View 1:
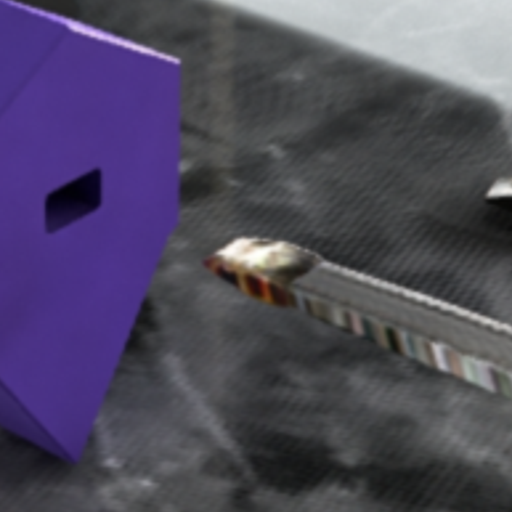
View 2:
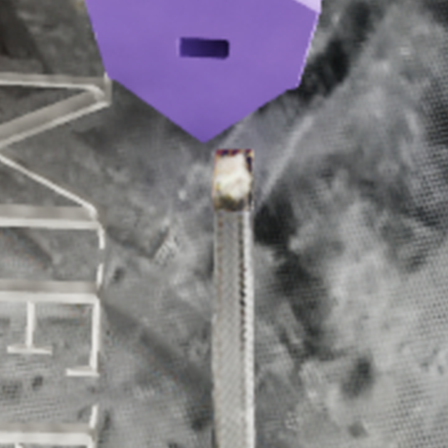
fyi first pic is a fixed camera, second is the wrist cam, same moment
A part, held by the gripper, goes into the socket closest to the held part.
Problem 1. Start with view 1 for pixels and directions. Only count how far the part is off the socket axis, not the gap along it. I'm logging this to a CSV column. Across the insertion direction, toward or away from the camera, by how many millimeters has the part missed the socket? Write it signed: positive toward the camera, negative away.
-6.3

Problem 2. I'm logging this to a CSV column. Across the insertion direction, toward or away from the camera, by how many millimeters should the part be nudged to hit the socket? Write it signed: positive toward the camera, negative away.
6.3

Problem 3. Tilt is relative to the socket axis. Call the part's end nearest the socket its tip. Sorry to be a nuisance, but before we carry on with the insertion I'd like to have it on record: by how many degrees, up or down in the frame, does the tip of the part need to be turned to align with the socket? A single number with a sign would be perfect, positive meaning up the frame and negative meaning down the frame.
+2°

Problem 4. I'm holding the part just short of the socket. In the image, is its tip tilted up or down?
Down
